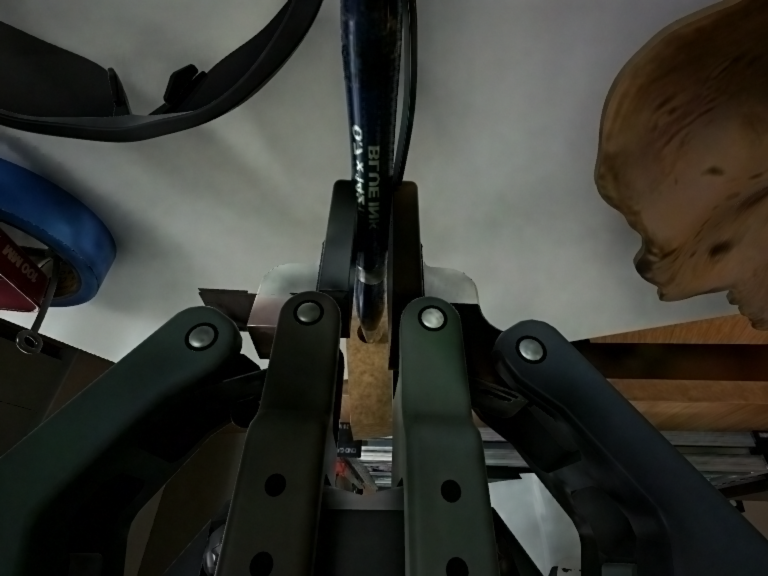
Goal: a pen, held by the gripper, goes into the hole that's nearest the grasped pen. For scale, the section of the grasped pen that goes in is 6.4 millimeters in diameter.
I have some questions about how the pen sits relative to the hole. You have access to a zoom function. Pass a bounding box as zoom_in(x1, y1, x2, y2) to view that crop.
zoom_in(320, 290, 430, 400)
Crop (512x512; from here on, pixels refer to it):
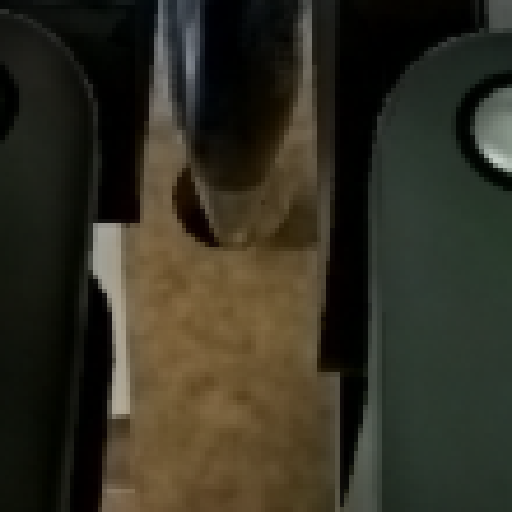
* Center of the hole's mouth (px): [231, 196]
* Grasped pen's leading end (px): [231, 237]
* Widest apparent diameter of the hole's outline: 118 px
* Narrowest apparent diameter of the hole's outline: 104 px
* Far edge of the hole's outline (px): [230, 144]
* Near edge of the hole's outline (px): [233, 249]
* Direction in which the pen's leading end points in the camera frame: [-0.03, 0.56, 0.82]
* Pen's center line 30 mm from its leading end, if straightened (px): [226, 71]
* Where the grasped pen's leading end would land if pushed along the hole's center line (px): [232, 261]
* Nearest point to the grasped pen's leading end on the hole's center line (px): [231, 172]

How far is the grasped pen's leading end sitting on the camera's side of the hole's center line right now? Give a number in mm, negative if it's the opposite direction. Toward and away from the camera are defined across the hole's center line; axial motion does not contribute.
7
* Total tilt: 1 degree
